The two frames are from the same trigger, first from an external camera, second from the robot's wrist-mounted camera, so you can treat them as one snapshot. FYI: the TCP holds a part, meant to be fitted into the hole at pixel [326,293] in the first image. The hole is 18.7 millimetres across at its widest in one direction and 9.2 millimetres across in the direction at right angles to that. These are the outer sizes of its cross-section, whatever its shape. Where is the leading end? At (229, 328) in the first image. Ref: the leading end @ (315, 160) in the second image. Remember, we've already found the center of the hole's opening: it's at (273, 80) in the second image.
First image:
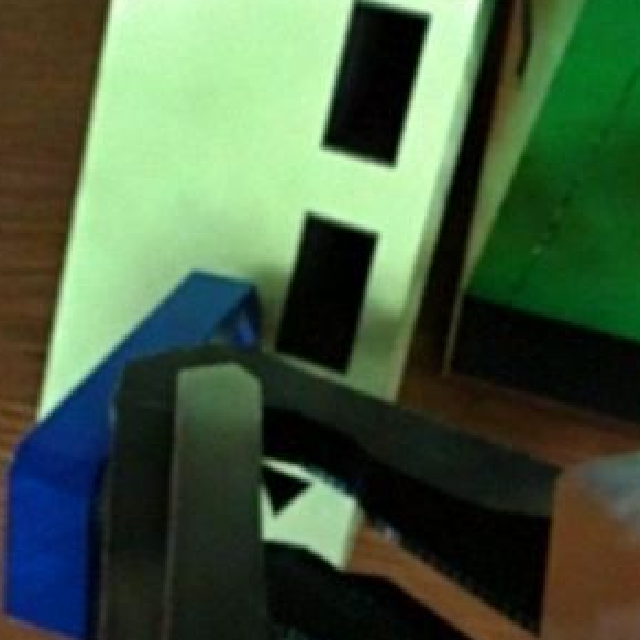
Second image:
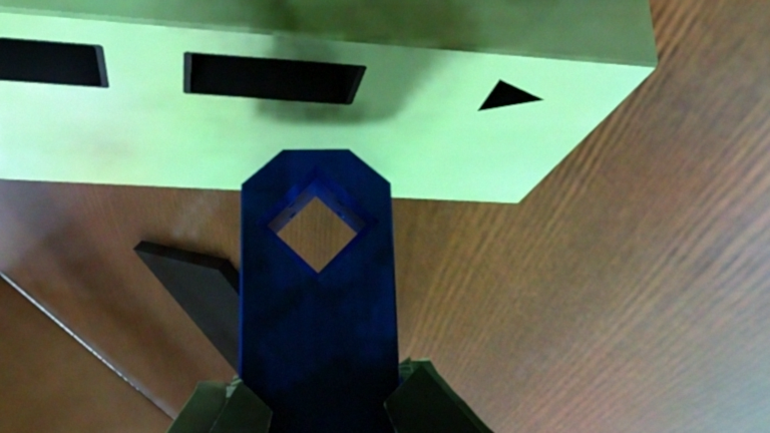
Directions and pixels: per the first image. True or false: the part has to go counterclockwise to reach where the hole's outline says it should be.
False.

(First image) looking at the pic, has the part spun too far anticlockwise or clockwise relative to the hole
anticlockwise
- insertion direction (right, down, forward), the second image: [-0.03, -0.94, 0.33]

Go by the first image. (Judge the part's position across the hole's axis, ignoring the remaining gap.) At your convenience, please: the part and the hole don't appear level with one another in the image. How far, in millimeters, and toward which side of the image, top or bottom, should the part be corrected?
Toward the top, 4.4 mm
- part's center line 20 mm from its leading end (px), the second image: (318, 317)
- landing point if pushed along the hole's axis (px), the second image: (315, 121)
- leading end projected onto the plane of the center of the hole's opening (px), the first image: (241, 313)

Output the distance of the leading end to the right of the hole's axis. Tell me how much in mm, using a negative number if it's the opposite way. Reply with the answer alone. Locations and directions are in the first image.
-11.2

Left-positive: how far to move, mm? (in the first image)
-11.2 mm
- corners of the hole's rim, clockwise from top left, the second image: (191, 53), (359, 66), (345, 103), (190, 92)

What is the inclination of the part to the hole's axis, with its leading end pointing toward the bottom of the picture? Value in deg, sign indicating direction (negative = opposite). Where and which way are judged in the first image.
-0.4

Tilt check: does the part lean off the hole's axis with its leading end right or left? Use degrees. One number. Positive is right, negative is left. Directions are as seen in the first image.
+1.4

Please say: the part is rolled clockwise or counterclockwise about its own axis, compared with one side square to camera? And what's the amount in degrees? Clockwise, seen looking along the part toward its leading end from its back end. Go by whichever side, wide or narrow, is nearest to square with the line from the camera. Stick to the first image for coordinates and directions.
31.7° counterclockwise
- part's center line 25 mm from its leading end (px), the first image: (157, 418)
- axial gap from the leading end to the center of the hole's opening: 5.5 mm
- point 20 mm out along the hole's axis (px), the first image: (288, 356)
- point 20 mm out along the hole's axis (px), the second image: (271, 244)

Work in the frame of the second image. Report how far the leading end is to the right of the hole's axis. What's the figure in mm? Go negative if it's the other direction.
+5.1
